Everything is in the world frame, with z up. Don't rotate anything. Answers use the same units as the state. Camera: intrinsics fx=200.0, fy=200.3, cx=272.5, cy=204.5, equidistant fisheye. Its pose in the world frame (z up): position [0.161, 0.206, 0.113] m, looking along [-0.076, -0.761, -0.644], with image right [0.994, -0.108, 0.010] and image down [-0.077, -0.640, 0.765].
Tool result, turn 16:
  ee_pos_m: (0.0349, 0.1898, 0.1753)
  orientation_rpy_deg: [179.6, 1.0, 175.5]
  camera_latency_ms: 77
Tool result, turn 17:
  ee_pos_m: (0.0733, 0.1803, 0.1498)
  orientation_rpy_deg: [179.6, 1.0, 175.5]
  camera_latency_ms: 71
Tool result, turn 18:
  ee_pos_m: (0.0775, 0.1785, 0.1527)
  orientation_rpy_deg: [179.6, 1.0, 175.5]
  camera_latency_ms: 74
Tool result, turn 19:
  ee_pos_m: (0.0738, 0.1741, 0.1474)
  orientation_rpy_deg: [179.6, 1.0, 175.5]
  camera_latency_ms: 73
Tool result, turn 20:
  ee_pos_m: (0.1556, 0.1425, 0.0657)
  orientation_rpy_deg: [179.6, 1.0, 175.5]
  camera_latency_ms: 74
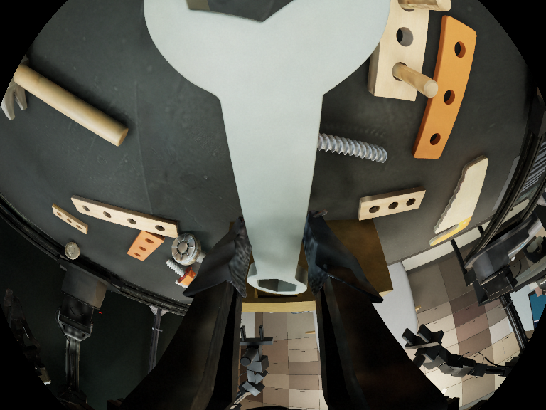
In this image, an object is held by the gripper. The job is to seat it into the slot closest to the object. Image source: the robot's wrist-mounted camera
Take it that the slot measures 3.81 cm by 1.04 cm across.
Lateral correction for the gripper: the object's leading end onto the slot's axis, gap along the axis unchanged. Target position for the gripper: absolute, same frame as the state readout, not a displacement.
(0.1560, 0.1425, 0.0633)
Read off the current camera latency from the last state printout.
74 ms
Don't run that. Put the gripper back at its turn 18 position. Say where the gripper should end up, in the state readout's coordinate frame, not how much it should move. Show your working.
Now at (0.1556, 0.1425, 0.0657)
Move by (-0.0781, 0.0360, 0.0870)
x: 0.1556 - 0.0781 = 0.0775
y: 0.1425 + 0.0360 = 0.1785
z: 0.0657 + 0.0870 = 0.1527
So: (0.0775, 0.1785, 0.1527)
